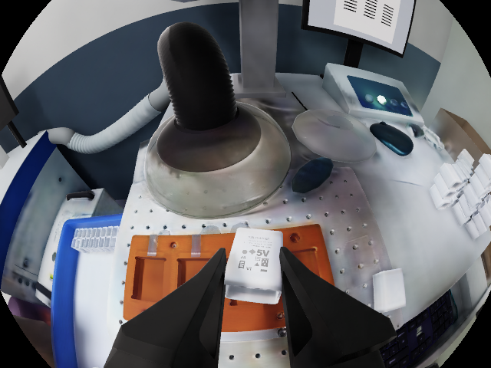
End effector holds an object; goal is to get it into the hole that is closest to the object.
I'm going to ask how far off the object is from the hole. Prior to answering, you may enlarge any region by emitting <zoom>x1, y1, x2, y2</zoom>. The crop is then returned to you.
<zoom>190, 200, 320, 330</zoom>
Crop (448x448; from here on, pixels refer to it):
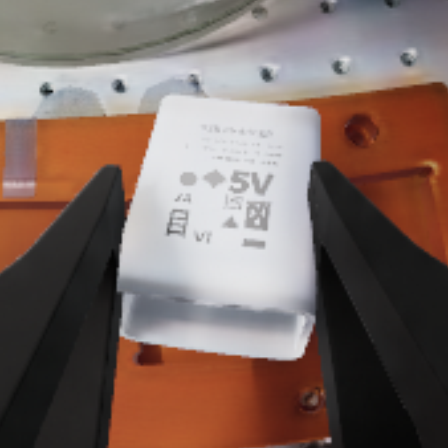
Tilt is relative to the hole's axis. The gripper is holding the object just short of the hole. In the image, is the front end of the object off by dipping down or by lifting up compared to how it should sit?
down
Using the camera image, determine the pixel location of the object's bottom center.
(224, 250)
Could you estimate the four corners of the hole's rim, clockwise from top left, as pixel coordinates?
(124, 197), (263, 187), (283, 354), (133, 366)
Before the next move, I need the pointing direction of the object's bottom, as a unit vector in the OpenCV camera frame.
[0.02, 0.84, 0.55]
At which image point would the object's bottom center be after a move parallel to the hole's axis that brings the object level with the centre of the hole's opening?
(219, 276)
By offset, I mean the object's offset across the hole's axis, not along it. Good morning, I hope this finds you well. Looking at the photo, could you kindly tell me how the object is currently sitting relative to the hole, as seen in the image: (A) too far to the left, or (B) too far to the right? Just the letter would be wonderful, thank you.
B
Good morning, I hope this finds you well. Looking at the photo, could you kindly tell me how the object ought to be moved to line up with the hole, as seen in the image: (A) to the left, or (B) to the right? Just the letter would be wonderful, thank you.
A
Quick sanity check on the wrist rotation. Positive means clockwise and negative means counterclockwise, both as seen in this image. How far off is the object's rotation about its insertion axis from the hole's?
13°
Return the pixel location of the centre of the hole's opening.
(201, 276)
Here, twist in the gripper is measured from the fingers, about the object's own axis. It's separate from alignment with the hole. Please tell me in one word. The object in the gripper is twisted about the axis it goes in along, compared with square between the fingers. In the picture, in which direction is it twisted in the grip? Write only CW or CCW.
CW
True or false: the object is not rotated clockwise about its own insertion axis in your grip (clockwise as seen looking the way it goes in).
False
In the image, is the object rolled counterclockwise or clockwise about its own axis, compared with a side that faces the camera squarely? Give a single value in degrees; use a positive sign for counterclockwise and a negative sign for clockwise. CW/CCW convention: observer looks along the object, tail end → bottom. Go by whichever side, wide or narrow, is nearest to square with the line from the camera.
-5
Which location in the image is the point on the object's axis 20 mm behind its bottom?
(227, 198)
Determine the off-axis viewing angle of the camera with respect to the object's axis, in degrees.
29°
